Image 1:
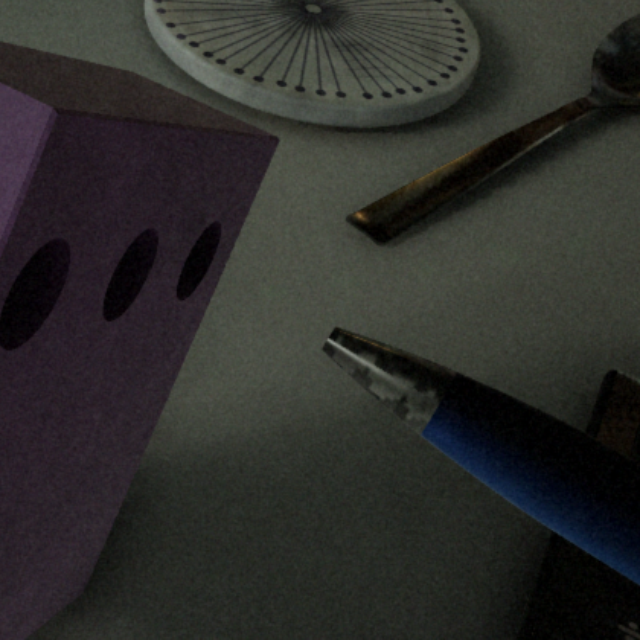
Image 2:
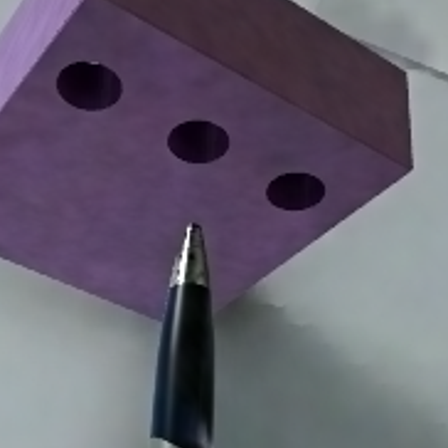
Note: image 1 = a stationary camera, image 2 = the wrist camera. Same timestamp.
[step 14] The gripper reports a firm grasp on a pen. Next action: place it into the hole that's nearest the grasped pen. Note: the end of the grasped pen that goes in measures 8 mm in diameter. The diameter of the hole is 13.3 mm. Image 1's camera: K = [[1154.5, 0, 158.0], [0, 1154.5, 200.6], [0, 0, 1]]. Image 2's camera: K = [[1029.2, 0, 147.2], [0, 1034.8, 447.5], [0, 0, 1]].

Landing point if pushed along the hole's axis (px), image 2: [198, 121]
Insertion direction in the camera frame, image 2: [0.06, -0.90, 0.42]
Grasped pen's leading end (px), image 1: [329, 338]
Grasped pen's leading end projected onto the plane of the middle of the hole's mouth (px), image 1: [135, 240]
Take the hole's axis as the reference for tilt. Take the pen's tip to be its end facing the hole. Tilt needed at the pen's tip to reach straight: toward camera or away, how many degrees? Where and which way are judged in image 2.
Away, 5°
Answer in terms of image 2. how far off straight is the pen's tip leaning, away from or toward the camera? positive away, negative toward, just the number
-5°
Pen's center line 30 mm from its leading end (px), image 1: [564, 478]
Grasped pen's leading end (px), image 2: [193, 228]
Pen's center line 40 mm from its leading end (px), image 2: [182, 417]
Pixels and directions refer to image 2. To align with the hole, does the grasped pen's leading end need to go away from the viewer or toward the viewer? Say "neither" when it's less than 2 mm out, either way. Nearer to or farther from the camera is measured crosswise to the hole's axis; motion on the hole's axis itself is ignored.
Away
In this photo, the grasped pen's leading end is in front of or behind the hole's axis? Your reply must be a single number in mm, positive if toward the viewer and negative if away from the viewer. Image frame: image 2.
+6.2
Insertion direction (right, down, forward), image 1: [-0.85, -0.42, 0.32]
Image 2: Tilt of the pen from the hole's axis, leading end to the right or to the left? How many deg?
0°
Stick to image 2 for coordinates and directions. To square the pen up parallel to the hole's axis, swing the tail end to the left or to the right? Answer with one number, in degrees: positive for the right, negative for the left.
0
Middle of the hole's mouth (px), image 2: [198, 142]
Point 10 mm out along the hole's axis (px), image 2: [196, 179]
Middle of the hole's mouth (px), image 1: [131, 275]
